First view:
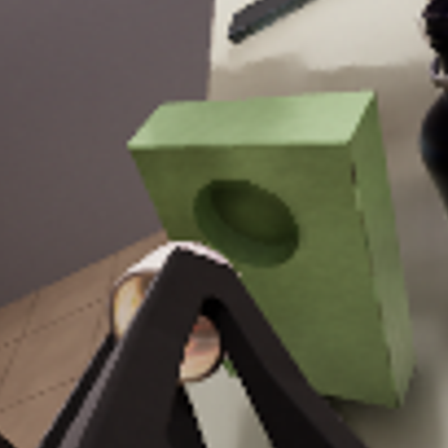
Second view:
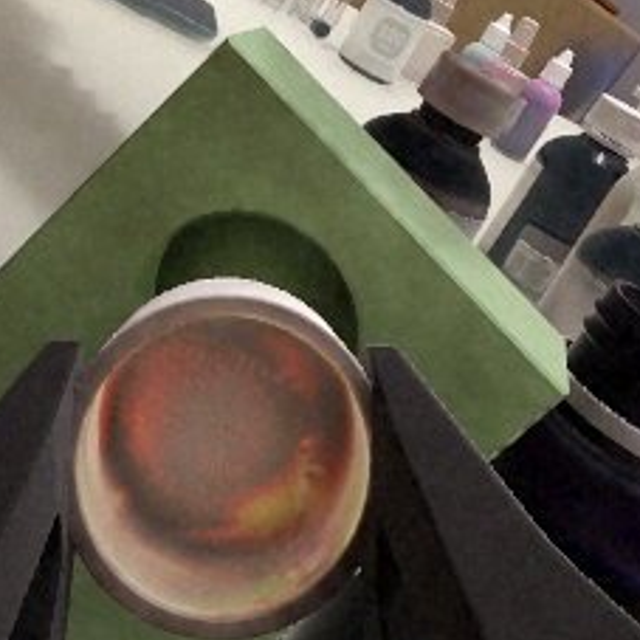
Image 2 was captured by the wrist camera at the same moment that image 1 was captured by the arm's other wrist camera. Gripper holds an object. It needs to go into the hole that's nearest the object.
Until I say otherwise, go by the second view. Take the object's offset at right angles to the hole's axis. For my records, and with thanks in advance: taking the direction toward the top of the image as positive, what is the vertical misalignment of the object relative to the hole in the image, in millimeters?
+2.3 mm
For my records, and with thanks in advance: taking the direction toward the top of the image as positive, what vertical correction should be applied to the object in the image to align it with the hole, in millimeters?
-2.3 mm
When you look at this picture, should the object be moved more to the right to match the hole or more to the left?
left
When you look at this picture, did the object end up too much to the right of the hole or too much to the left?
right
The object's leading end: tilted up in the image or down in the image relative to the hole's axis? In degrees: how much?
7.5° down
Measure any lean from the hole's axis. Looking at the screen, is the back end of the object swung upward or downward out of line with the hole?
upward
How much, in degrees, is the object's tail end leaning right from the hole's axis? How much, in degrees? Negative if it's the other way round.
15.4
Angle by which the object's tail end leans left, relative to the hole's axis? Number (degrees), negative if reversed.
-15.4
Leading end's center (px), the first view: [195, 294]
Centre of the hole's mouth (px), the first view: [245, 224]
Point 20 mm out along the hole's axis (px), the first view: [214, 275]
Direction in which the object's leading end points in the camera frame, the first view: [0.44, -0.49, 0.75]
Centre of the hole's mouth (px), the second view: [242, 326]
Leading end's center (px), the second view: [224, 414]
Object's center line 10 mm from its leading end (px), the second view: [224, 445]
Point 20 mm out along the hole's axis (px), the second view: [197, 382]
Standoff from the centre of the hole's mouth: 33.0 mm
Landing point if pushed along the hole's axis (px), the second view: [292, 313]
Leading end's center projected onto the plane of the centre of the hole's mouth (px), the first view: [249, 206]
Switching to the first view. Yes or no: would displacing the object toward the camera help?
No
